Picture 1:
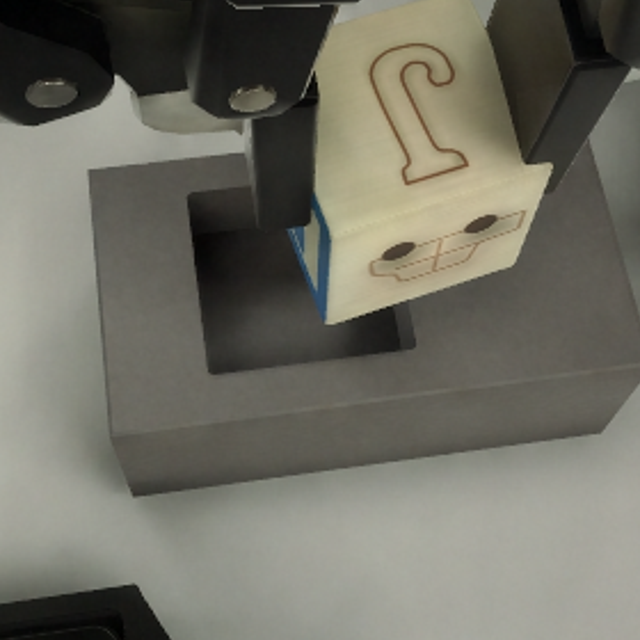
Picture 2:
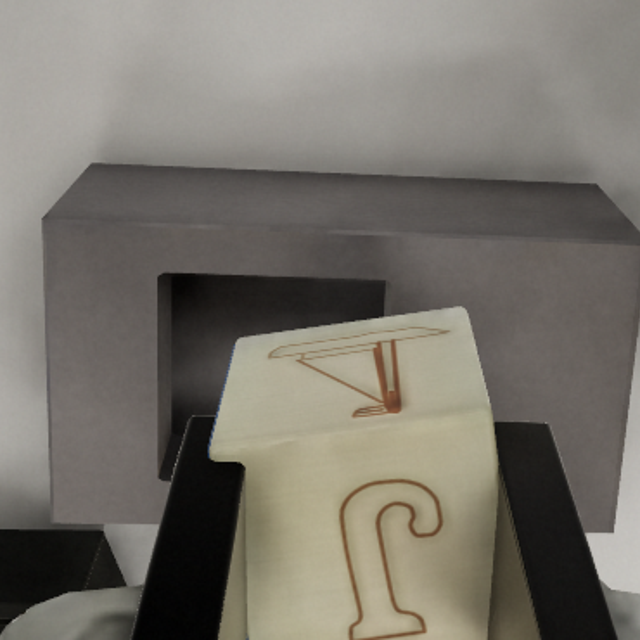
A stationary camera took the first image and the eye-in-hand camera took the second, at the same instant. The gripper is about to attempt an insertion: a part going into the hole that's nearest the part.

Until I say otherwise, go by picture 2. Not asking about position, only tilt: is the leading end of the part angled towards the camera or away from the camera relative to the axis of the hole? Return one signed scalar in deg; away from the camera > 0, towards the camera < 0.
-1.4

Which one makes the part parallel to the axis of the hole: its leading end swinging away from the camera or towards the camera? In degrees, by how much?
1.4° away

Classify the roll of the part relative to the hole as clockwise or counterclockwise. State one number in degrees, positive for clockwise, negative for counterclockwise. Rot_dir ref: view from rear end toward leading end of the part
-11.0

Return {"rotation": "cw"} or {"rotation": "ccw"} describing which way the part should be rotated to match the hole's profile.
{"rotation": "cw"}

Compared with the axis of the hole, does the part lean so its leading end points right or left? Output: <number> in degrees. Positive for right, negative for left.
1.0

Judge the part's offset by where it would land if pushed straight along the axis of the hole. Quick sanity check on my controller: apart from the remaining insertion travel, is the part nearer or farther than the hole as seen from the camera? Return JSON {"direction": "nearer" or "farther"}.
{"direction": "nearer"}

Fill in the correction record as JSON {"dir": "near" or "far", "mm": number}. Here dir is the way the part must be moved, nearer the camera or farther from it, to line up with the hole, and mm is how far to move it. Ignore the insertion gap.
{"dir": "far", "mm": 0.8}

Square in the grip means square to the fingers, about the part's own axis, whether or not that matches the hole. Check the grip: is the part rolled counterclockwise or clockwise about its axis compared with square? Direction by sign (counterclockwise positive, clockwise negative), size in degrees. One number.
10.4
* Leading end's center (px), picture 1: (385, 211)
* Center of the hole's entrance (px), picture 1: (298, 268)
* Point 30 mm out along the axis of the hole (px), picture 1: (302, 172)
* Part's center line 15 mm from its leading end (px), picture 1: (392, 161)
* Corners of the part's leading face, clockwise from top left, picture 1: (258, 158), (441, 103), (516, 266), (324, 328)
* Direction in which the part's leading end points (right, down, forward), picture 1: [-0.01, 0.40, 0.91]
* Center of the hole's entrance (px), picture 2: (272, 382)
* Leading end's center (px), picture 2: (366, 423)
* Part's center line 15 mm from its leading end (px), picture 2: (367, 482)
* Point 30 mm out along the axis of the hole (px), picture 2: (259, 487)
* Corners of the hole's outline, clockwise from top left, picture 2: (157, 272), (392, 280), (380, 486), (157, 481)
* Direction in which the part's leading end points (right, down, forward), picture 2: [-0.04, -0.30, 0.95]
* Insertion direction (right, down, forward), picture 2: [-0.06, -0.28, 0.96]
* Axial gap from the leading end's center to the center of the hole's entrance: 14.1 mm
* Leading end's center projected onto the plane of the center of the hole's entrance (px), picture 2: (363, 379)
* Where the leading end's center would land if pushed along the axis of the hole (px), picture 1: (377, 253)
